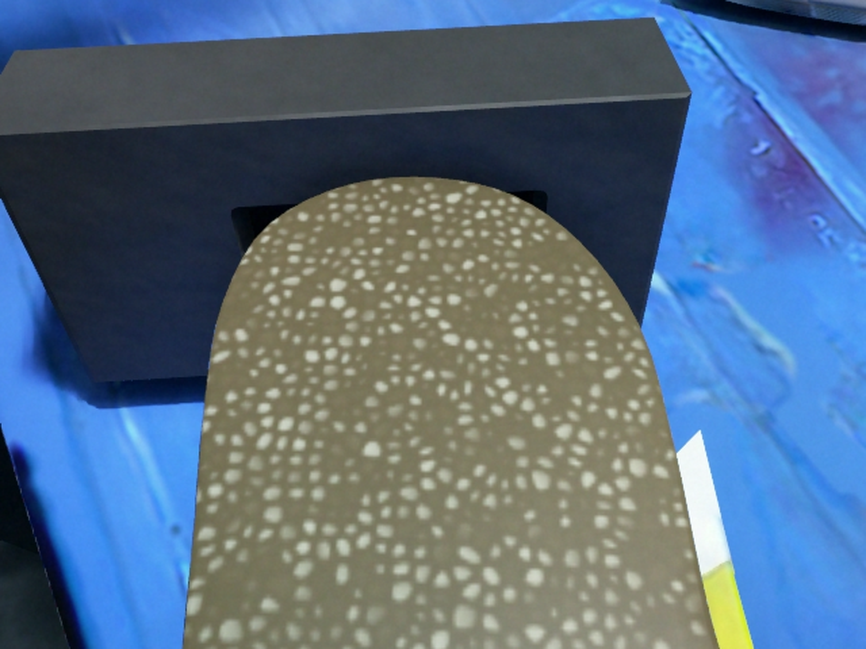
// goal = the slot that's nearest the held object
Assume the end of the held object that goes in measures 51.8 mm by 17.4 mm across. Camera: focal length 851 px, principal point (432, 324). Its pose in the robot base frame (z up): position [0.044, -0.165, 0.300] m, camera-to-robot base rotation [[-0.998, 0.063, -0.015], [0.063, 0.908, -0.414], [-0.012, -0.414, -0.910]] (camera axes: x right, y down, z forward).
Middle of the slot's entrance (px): (393, 247)
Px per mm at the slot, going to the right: 5.3
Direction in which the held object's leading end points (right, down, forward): [0.02, -0.79, 0.62]
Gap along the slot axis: 1.1 mm
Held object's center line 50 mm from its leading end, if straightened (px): (435, 432)
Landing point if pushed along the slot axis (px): (419, 206)
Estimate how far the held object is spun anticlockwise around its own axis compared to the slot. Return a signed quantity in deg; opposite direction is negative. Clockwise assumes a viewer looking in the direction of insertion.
-1
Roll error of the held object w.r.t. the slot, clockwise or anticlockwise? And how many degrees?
Clockwise, 1°
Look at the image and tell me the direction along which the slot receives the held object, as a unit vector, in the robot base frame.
[0.00, -0.94, -0.33]
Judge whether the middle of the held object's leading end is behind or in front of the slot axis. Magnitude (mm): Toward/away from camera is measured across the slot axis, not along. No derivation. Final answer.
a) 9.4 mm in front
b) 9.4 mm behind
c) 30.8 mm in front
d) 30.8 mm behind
a
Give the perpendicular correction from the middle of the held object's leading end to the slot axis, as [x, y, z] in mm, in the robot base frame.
[5.4, 3.1, -8.8]
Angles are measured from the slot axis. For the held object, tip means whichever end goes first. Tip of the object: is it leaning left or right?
Right.
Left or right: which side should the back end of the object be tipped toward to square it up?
Right
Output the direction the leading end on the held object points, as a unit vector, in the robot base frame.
[-0.08, -0.97, -0.24]
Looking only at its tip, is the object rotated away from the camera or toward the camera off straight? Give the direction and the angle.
Toward the camera, 6°
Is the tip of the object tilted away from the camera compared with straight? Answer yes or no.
no
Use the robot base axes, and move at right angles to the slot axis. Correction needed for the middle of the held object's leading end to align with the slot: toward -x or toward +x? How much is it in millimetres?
+x, 5.4 mm
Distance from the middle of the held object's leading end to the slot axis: 10.8 mm
